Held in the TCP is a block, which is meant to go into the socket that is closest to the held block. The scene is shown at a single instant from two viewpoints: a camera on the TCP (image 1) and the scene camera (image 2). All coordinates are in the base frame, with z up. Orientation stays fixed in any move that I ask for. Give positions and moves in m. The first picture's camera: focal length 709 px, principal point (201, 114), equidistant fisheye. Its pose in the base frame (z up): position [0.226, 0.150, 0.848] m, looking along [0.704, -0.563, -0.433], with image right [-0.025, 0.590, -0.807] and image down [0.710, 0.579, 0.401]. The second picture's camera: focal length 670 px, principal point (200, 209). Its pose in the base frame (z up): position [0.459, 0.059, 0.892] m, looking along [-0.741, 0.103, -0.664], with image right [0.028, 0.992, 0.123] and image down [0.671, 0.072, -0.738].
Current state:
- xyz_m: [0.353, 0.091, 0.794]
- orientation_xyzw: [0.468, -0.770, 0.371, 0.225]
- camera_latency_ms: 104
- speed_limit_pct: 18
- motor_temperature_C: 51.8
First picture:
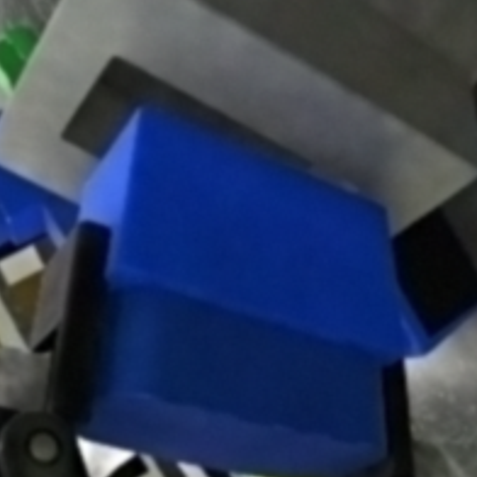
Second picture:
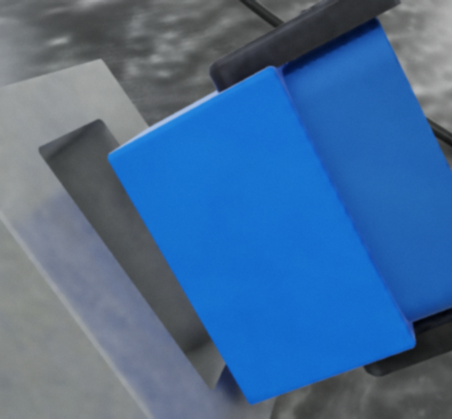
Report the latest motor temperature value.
51.8 C

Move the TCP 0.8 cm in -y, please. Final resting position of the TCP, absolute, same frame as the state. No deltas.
[0.353, 0.083, 0.794]

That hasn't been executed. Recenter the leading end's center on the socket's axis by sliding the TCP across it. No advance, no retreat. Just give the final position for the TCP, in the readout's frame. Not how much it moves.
[0.350, 0.085, 0.800]
